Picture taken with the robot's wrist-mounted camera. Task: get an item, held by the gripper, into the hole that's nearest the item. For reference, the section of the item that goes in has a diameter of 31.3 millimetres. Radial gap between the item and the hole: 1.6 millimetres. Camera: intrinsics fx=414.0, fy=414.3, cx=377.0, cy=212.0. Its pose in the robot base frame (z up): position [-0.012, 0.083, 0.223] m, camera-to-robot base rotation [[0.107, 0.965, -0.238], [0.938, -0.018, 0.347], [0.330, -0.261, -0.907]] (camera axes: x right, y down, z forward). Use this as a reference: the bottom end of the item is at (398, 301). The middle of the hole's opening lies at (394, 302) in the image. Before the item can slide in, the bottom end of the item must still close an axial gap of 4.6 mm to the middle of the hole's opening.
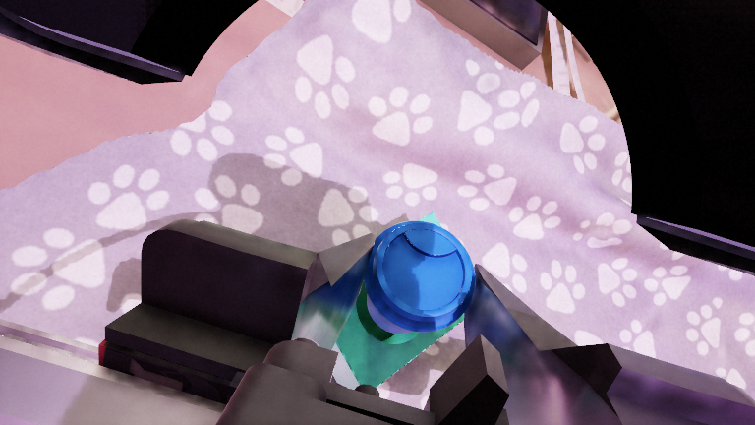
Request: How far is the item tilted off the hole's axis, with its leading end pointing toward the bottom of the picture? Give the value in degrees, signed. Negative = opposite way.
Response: 12.0

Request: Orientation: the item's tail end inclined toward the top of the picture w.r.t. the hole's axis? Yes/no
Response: yes

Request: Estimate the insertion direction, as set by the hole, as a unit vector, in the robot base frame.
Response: [0.00, 0.00, -1.00]

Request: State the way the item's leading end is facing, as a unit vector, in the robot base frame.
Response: [0.20, 0.16, -0.97]

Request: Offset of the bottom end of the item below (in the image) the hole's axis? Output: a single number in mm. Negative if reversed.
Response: 0.1

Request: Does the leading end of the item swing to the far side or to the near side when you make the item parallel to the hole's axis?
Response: near side

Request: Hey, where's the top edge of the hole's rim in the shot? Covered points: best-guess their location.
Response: (387, 262)

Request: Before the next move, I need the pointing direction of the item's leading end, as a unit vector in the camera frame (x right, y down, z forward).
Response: [-0.15, 0.44, 0.88]

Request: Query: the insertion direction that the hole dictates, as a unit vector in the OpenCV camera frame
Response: [-0.33, 0.26, 0.91]

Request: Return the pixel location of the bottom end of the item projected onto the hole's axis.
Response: (398, 301)

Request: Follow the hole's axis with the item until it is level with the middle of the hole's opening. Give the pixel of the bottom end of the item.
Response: (394, 302)
